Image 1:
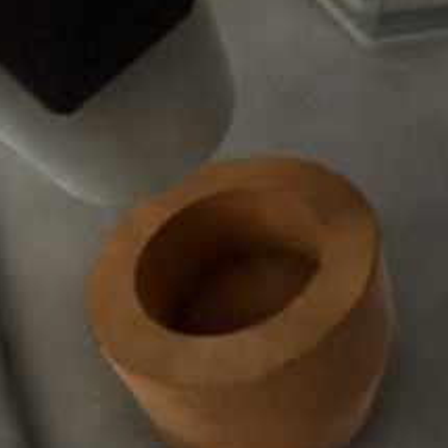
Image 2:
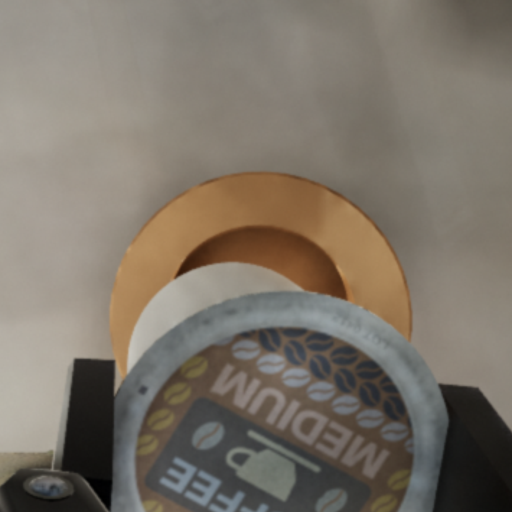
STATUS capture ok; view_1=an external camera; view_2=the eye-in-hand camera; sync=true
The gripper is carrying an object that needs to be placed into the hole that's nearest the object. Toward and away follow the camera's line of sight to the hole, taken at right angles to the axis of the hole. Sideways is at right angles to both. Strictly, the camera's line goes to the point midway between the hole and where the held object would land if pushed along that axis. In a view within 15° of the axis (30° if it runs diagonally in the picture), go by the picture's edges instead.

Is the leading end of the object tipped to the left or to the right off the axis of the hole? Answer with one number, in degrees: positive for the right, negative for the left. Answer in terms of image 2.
-10
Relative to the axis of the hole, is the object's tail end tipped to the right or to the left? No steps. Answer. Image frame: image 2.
Right
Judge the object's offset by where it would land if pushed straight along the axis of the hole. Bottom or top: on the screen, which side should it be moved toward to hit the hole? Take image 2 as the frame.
top
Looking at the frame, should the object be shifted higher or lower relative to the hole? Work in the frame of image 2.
Higher
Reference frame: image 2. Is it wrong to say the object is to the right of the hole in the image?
Yes
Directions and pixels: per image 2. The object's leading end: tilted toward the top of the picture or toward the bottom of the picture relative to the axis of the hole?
Up
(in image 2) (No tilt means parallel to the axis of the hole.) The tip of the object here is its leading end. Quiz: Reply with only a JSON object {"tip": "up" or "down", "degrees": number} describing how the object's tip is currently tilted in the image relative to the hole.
{"tip": "up", "degrees": 10}
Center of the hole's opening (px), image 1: (226, 255)
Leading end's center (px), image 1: (140, 117)
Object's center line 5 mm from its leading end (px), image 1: (127, 99)
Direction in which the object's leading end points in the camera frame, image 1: [0.26, 0.42, 0.87]
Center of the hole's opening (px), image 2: (257, 322)
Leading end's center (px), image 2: (227, 358)
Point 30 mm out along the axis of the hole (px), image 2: (258, 341)
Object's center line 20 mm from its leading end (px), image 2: (246, 397)
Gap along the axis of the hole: 35 mm
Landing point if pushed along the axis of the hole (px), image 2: (231, 333)
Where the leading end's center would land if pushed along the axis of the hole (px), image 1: (203, 249)
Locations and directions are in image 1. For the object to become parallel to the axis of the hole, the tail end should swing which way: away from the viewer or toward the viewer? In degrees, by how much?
13 degrees away
